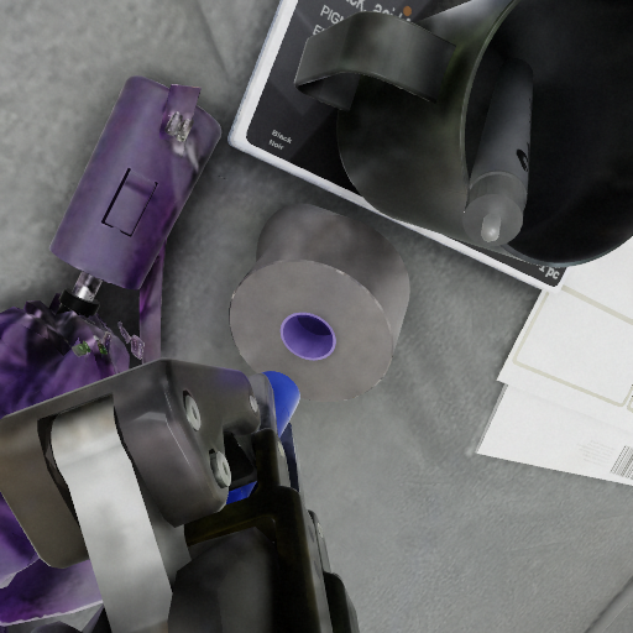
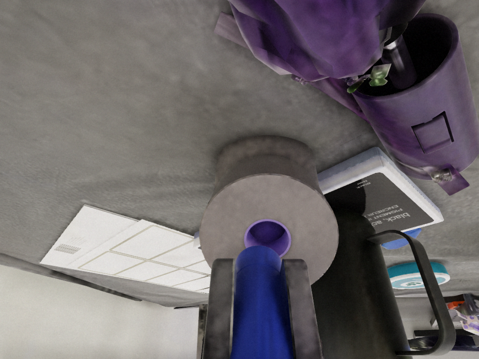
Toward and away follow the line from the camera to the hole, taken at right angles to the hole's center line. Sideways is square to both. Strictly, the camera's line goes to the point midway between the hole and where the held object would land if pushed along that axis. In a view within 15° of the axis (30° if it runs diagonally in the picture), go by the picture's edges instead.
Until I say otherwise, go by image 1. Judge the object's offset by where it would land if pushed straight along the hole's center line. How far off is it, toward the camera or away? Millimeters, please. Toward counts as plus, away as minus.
-5.9 mm
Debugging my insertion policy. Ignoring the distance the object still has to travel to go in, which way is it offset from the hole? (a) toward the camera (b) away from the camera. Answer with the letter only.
b
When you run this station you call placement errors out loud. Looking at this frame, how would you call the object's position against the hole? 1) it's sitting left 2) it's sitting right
1
